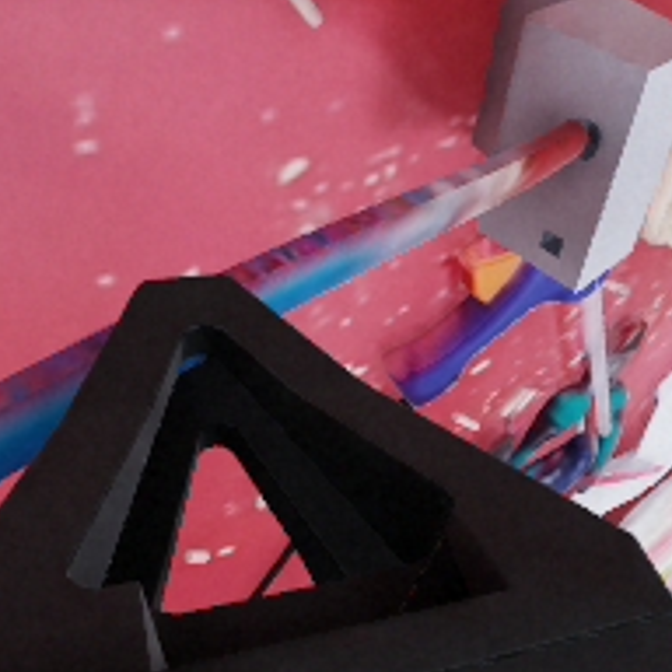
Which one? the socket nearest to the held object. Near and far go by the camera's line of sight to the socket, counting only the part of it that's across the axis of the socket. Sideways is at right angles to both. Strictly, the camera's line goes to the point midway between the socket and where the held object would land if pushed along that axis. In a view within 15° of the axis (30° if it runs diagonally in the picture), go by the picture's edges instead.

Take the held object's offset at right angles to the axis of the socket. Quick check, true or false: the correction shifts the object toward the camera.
True

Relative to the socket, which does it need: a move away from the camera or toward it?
toward

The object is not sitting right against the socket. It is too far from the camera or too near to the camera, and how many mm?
Too far from the camera, by 2.6 mm.

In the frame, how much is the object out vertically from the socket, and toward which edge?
1.6 mm, toward the top edge

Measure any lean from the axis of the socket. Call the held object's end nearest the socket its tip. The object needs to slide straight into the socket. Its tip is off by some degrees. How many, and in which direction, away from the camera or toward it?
4.7 degrees, away from the camera.
